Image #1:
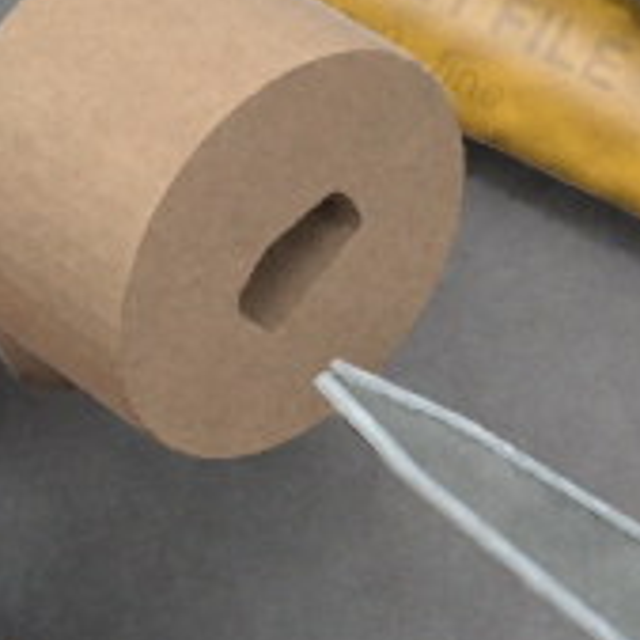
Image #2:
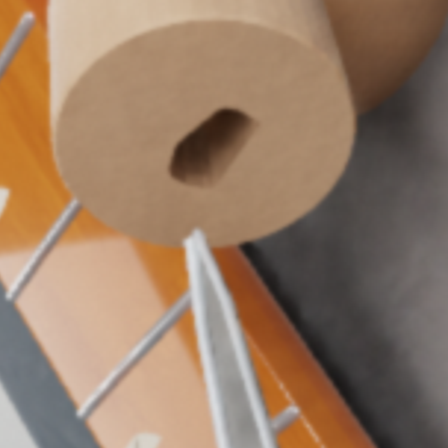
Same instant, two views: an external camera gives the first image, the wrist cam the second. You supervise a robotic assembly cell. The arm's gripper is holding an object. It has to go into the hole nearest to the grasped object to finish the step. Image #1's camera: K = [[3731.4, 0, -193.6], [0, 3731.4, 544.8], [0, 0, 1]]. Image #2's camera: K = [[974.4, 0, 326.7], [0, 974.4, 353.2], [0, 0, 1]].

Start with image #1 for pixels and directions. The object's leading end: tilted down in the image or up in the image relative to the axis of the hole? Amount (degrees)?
Up, 1.0°
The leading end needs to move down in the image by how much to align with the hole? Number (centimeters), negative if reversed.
-0.57
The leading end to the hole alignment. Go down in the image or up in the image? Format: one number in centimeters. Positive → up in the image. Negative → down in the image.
0.57
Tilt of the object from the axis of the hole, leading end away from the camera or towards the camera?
Towards
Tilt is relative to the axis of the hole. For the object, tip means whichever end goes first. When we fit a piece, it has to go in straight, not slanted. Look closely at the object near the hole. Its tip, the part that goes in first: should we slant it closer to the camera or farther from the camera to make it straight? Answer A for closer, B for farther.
B
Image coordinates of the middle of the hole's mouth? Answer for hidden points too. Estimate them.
(295,259)
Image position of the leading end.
(325,373)
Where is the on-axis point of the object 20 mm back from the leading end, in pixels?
(525,515)
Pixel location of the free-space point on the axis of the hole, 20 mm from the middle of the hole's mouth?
(481,381)
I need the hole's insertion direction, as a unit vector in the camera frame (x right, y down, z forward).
[-0.57, -0.48, 0.66]
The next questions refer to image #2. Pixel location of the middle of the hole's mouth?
(208,147)
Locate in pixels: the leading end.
(193,236)
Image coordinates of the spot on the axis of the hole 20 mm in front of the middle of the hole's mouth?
(230,282)
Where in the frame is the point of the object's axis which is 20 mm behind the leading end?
(228,386)
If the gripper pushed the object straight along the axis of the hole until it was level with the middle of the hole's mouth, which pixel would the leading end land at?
(186,182)
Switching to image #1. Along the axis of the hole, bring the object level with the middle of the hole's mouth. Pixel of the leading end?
(248,320)
